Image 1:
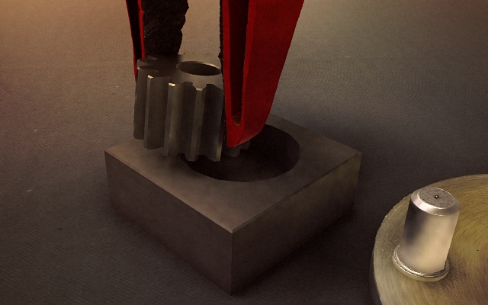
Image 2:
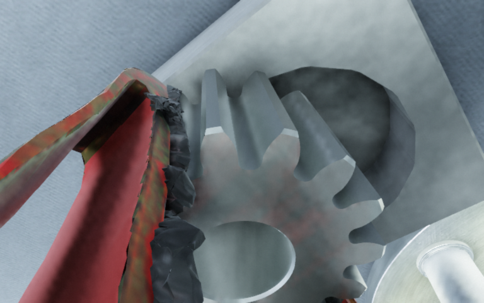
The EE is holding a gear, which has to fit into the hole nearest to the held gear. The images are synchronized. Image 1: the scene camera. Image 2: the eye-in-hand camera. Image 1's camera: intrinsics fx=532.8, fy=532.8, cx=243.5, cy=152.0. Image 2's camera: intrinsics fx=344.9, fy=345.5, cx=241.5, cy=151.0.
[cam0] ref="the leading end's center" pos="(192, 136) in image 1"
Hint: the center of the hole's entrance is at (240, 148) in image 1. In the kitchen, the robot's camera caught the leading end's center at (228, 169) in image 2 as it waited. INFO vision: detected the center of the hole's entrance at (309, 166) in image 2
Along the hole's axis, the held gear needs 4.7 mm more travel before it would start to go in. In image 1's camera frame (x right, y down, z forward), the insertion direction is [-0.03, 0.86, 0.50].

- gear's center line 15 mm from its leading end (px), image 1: (196, 97)
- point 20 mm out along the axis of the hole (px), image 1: (241, 98)
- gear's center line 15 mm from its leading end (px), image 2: (234, 216)
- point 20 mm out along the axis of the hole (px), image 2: (326, 233)
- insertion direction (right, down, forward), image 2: [0.02, -0.53, 0.85]
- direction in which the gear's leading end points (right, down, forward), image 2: [-0.09, -0.47, 0.88]
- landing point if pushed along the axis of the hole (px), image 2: (229, 157)
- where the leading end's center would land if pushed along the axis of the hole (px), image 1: (192, 147)

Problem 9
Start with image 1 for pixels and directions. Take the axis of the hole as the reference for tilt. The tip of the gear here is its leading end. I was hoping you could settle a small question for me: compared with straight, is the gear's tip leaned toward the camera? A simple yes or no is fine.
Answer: Yes

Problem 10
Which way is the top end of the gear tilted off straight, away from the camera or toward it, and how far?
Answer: Away from the camera, 4 degrees

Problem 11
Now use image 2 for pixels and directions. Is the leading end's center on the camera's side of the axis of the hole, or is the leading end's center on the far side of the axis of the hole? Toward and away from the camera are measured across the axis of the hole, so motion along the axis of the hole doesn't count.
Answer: camera's side
